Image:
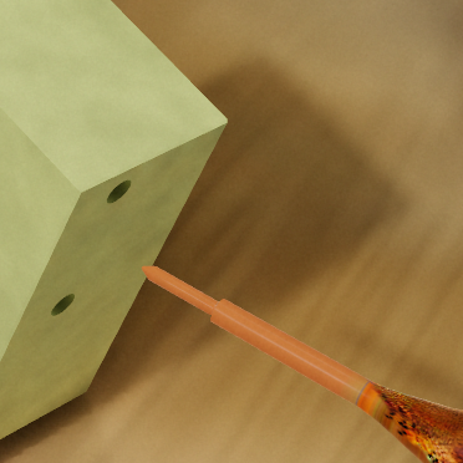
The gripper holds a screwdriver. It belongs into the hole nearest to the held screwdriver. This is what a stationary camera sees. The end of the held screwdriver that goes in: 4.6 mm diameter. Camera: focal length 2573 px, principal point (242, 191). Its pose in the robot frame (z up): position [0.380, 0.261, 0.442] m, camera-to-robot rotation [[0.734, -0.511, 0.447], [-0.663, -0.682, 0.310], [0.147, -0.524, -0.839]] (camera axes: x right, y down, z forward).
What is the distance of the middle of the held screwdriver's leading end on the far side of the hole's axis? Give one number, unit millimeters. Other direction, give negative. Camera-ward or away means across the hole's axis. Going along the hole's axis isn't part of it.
+3.3

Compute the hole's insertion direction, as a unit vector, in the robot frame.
[0.00, 1.00, 0.00]

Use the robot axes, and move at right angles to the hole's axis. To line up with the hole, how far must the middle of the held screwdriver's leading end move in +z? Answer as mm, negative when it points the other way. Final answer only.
+5.5

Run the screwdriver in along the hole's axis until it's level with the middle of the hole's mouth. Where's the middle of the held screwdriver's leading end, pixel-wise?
(98, 220)

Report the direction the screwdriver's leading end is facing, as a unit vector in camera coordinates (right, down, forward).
[-0.84, -0.47, 0.28]

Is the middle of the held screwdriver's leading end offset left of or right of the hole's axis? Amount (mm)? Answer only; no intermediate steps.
left, 5.8 mm

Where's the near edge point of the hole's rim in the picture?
(115, 187)

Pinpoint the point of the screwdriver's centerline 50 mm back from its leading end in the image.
(399, 414)

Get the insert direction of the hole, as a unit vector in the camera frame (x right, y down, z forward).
[-0.66, -0.68, 0.31]

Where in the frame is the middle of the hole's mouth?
(118, 191)

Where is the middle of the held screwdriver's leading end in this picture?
(142, 267)

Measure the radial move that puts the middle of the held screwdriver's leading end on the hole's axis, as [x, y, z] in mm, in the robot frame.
[3.8, 0.0, 5.5]

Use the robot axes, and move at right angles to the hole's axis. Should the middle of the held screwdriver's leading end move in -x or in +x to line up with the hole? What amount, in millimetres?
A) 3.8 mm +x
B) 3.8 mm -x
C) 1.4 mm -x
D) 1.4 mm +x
A

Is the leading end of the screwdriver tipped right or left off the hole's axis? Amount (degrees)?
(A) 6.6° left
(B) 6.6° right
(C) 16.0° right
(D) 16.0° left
D

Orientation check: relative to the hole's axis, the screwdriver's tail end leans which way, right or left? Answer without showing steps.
right
